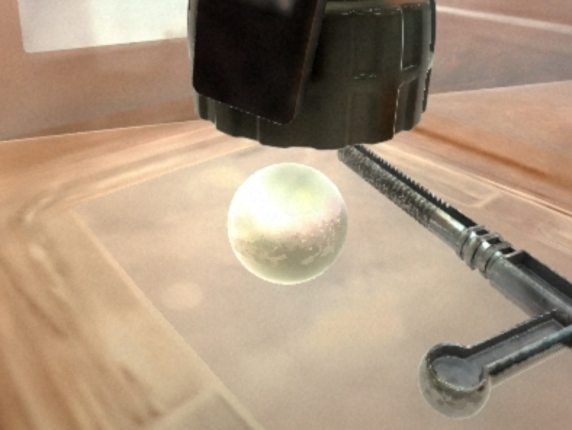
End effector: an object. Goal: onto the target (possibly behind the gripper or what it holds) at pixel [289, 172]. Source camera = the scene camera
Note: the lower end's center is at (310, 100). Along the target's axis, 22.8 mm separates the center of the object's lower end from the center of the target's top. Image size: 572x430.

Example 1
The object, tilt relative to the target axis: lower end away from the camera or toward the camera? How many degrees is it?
0 deg

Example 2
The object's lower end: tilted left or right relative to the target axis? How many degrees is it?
right, 1 deg

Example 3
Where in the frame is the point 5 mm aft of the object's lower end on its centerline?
(311, 82)

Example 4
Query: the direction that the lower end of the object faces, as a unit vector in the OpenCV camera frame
[-0.04, 0.88, 0.47]

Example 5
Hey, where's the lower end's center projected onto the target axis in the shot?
(291, 98)

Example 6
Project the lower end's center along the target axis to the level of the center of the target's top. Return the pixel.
(307, 173)

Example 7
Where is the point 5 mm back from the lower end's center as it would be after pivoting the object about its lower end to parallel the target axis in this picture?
(311, 82)
